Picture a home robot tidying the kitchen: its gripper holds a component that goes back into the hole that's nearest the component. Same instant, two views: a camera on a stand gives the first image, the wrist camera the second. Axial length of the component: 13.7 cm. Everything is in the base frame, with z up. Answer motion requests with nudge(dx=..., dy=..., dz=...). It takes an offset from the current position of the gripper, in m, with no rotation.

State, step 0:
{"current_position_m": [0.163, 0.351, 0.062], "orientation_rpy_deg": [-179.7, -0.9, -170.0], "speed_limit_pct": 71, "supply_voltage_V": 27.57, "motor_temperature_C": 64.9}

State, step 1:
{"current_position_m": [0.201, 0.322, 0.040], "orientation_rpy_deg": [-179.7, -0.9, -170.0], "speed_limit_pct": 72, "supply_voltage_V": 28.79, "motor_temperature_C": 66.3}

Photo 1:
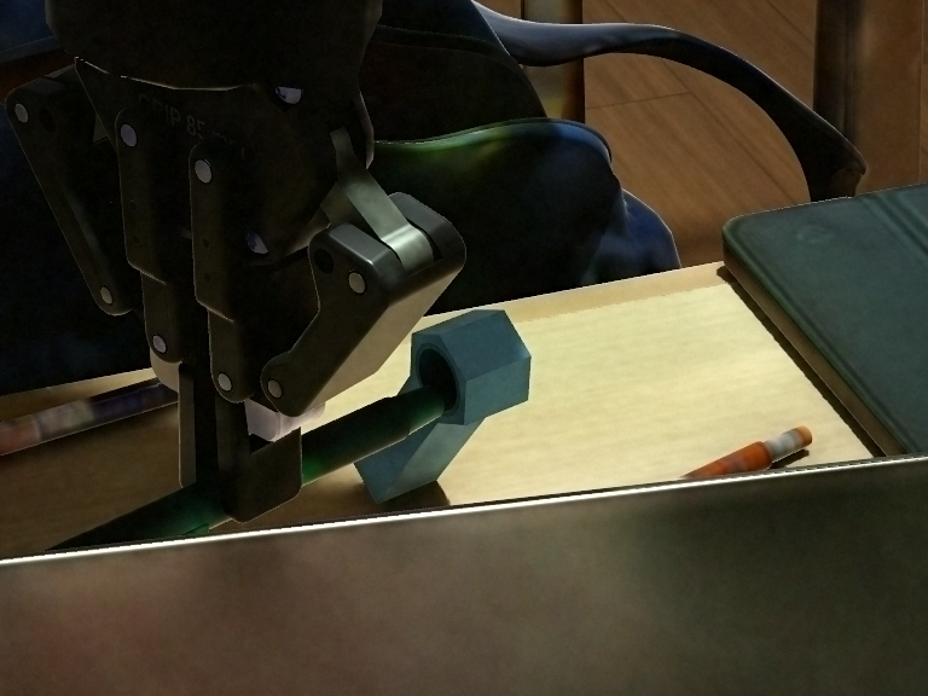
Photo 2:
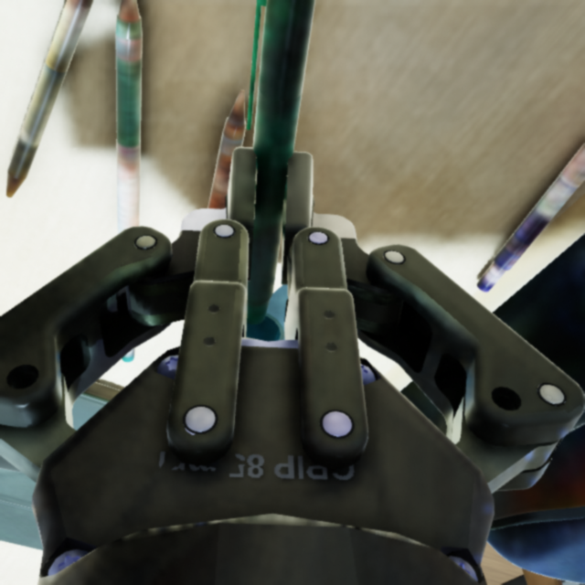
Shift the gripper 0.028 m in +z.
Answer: nudge(dx=0.000, dy=0.000, dz=0.028)
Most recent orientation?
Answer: [-179.7, -0.9, -170.0]
